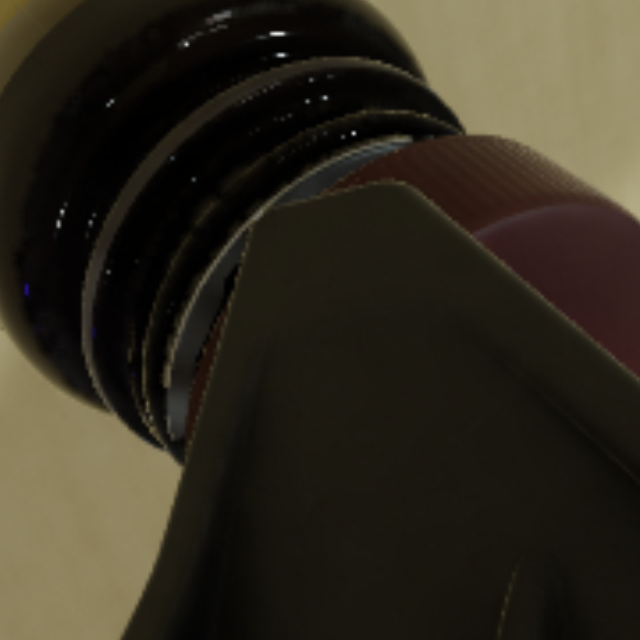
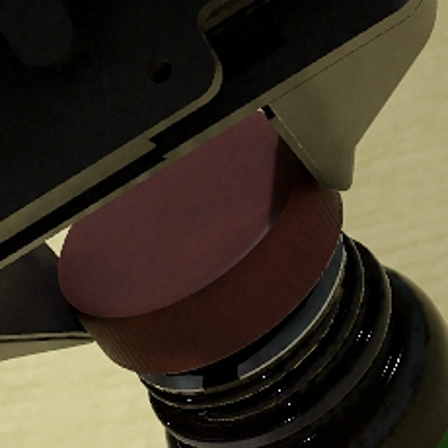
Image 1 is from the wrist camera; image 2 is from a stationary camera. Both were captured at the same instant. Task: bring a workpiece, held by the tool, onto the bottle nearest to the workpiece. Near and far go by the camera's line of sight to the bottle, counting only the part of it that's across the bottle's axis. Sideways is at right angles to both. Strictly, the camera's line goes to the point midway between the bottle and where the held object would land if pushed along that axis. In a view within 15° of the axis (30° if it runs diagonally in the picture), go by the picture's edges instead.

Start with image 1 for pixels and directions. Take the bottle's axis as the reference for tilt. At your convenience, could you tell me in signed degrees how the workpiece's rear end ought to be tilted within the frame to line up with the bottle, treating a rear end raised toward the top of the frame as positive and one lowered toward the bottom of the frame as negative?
-3°
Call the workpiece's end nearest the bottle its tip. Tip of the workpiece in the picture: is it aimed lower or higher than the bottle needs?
lower
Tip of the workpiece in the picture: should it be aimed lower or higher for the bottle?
higher
